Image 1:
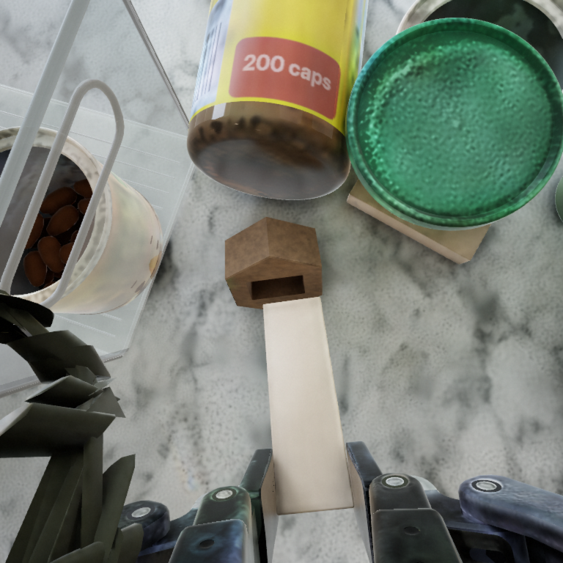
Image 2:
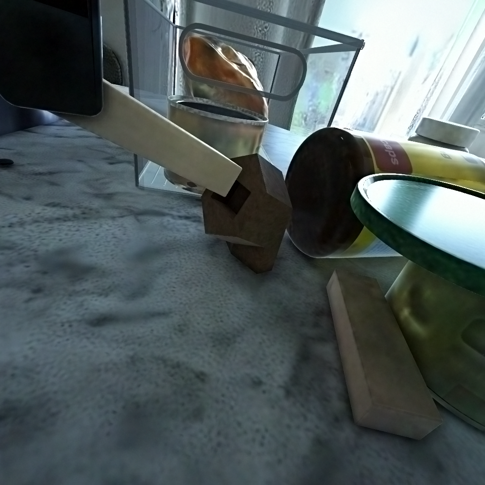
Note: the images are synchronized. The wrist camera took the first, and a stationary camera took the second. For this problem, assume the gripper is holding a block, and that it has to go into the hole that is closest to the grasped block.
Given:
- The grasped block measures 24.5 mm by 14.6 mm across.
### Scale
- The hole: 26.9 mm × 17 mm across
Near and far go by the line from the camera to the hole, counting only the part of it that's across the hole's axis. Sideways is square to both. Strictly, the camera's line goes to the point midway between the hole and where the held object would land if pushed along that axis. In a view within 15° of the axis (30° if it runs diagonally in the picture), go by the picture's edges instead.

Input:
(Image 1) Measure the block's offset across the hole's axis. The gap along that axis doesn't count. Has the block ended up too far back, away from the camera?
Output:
No

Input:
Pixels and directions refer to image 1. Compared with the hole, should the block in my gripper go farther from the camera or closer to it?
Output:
It should go farther from the camera.

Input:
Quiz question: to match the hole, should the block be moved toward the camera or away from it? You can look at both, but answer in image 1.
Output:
Away from it

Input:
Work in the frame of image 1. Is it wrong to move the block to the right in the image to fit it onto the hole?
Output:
Yes

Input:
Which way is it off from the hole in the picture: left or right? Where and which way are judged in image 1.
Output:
Right
